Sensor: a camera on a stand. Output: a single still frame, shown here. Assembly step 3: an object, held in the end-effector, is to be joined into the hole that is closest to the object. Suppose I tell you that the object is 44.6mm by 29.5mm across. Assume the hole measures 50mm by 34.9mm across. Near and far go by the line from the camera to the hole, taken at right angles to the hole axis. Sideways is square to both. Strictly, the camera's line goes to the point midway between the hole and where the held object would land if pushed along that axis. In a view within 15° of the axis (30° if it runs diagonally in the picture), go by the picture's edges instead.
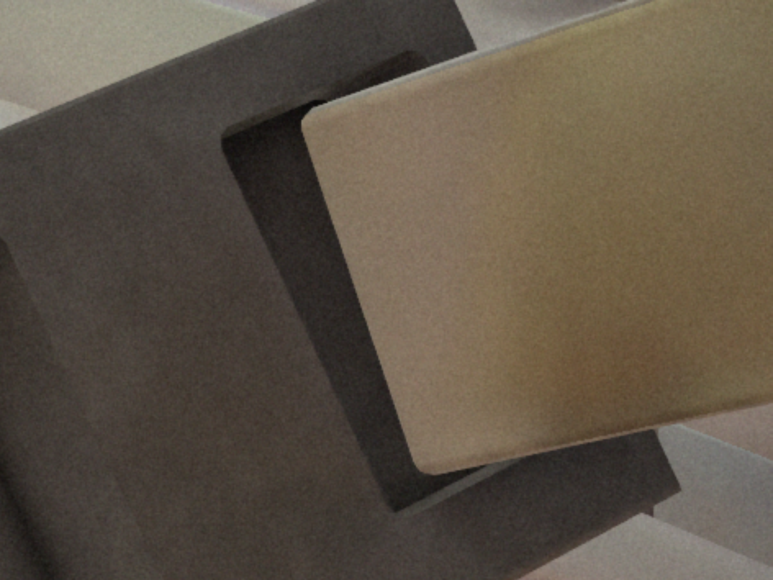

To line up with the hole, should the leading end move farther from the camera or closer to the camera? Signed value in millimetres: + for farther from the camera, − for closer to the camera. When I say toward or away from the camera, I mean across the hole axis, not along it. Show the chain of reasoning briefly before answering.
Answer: Leading end at [442, 264], hole at [408, 280]
Gap along the axis ≈ 5.7 mm
Pushed straight in, it lands at [413, 277]
Its miss has a component of 5.3 px farther from the camera
Scale that way ≈ 6.42 px/mm
Offset = 5.3 / 6.42 = 0.8 mm
So: -0.8
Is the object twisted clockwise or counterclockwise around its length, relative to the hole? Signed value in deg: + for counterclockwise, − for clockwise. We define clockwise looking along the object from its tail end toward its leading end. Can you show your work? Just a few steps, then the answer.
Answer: Across its leading end, its midline runs from [382, 85] to [502, 442]
Matched to the hole, that would run from [375, 87] to [509, 439]
So it's rolled about 3° clockwise
So: -3
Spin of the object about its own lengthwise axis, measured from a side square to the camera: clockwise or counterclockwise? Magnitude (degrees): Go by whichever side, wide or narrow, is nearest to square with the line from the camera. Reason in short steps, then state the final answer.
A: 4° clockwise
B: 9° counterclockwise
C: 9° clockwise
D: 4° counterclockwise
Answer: Across its leading end, its midline runs from [382, 85] to [502, 442]
Square to the camera, that would run from [393, 82] to [491, 446]
So it's rolled about 4° counterclockwise
So: D
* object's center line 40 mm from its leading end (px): [671, 201]
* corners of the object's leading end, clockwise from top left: [291, 117], [470, 54], [588, 405], [413, 480]
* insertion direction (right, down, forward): [-0.55, 0.24, 0.80]
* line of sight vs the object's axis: 40°
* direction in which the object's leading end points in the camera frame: [-0.57, 0.13, 0.81]
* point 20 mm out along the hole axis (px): [512, 231]
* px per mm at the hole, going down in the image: 8.5
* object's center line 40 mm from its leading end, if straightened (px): [661, 163]
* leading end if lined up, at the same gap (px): [437, 266]
